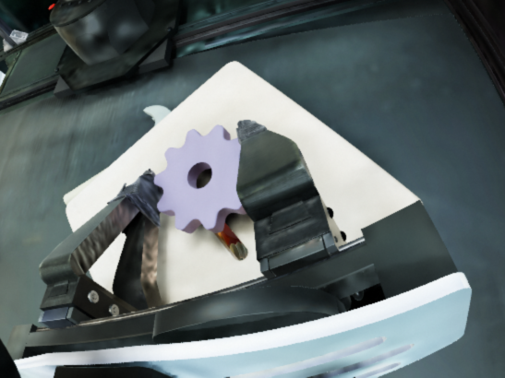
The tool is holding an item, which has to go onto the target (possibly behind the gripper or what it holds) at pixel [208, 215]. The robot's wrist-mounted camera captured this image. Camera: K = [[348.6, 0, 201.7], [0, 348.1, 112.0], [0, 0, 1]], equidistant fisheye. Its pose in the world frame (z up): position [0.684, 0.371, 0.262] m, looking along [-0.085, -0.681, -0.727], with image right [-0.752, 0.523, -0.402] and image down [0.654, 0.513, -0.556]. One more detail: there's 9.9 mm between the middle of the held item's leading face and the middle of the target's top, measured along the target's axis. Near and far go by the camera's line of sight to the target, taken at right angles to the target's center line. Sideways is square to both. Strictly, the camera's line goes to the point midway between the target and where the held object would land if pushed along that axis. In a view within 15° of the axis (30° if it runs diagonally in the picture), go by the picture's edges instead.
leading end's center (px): (208, 181)
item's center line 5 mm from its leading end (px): (203, 178)

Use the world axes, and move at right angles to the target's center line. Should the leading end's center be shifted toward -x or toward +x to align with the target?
+x

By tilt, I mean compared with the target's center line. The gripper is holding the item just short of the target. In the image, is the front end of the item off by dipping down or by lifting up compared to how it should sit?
up

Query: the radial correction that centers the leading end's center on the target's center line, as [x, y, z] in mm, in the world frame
[11.6, 9.0, 0.0]

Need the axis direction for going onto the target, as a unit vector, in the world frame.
[0.00, 0.00, -1.00]
